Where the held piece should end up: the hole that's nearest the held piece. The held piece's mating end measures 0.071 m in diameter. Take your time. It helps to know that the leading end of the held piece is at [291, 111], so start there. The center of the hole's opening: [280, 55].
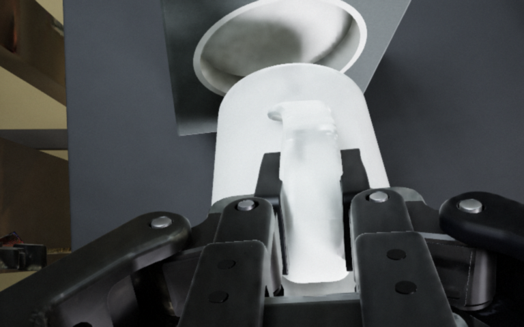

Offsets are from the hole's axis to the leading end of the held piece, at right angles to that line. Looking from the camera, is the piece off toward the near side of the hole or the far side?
Far side

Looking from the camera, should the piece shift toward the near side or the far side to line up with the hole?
Near side

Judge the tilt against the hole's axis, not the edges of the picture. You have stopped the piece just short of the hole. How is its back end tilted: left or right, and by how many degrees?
Left, 6°

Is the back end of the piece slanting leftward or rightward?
It slants leftward.

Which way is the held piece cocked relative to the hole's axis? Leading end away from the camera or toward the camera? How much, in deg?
away, 11°

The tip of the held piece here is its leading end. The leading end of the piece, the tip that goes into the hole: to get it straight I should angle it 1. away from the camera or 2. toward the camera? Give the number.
2
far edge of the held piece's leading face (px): [299, 150]
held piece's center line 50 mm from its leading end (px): [300, 203]
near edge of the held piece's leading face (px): [281, 62]
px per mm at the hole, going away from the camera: 1.3
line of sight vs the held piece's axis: 52°
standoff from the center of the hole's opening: 0.018 m
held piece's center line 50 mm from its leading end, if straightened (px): [313, 209]
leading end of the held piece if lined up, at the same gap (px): [288, 88]
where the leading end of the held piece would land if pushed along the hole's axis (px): [284, 80]
